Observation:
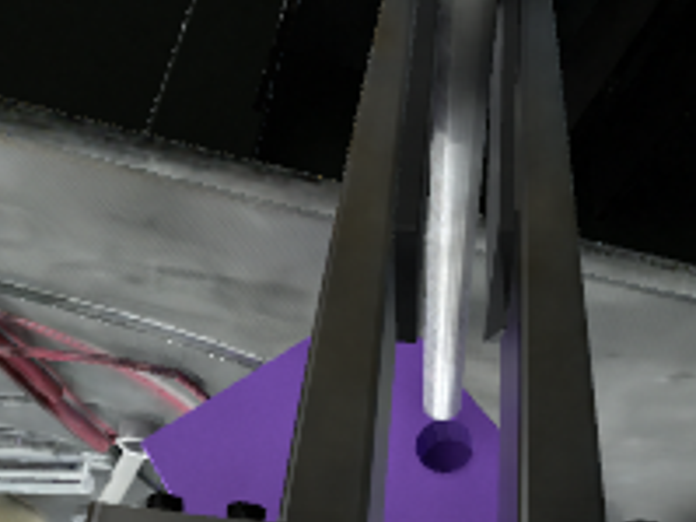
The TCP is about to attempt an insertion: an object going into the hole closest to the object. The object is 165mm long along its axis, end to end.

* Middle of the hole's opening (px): (444, 445)
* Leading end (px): (441, 406)
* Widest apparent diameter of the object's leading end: 38 px
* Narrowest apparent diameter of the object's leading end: 32 px
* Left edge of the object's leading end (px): (423, 409)
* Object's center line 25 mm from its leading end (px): (445, 349)
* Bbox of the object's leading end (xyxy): [423, 390, 460, 423]
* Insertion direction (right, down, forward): [0.04, 0.66, 0.75]
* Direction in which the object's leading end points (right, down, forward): [-0.09, 0.71, 0.70]
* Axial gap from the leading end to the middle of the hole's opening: 12.3 mm
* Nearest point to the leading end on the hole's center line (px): (439, 425)
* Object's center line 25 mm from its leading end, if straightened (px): (430, 357)
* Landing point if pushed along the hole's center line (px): (446, 427)
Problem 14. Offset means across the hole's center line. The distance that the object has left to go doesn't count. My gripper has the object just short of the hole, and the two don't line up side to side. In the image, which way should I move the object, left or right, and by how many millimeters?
Left, 1.4 mm
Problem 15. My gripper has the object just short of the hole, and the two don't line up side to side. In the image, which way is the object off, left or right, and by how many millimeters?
Right, 1.4 mm
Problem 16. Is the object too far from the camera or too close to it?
Too far from the camera, by 4.9 mm.
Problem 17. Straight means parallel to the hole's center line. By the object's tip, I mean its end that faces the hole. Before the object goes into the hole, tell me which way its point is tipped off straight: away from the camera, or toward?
Toward
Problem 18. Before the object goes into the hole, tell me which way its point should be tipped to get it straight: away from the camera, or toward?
Away
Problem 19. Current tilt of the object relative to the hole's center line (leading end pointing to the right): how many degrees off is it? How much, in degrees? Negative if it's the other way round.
-8
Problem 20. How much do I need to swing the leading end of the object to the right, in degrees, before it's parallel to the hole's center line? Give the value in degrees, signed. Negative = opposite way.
+8
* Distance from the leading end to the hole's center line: 5.1 mm
